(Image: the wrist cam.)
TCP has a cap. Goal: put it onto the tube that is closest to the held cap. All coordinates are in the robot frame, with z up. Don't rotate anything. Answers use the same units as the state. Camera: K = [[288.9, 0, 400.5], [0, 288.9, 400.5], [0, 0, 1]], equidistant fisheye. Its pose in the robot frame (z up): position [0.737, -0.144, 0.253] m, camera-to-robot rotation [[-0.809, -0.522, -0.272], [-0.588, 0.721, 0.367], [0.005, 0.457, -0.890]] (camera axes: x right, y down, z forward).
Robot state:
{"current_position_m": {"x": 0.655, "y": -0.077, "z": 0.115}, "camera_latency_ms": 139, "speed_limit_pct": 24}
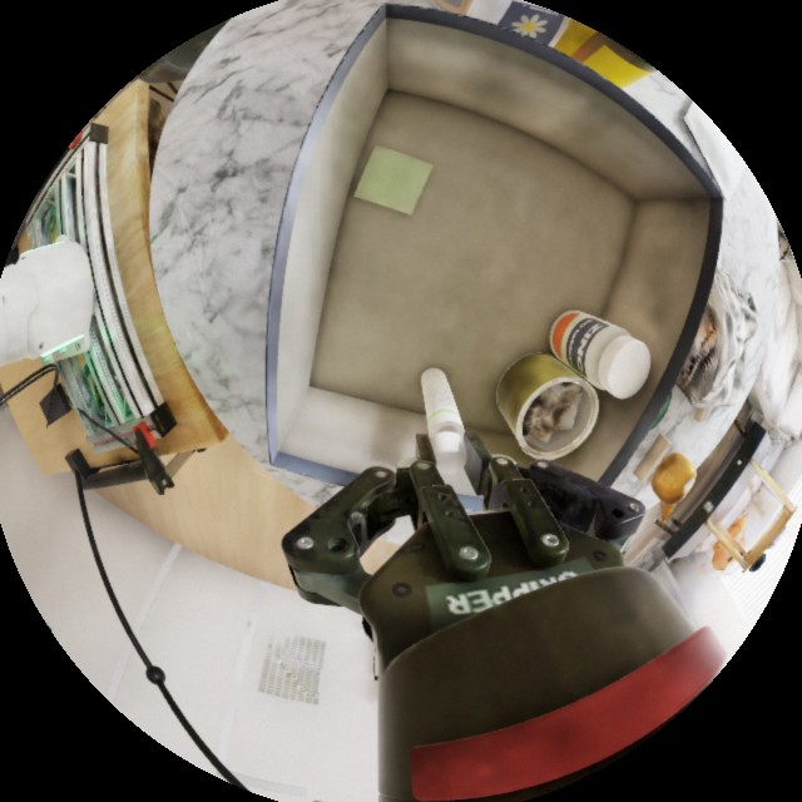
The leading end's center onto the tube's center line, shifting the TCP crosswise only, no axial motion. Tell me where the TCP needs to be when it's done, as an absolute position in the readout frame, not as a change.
{"x": 0.650, "y": -0.077, "z": 0.115}
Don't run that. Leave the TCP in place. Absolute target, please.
{"x": 0.655, "y": -0.077, "z": 0.115}
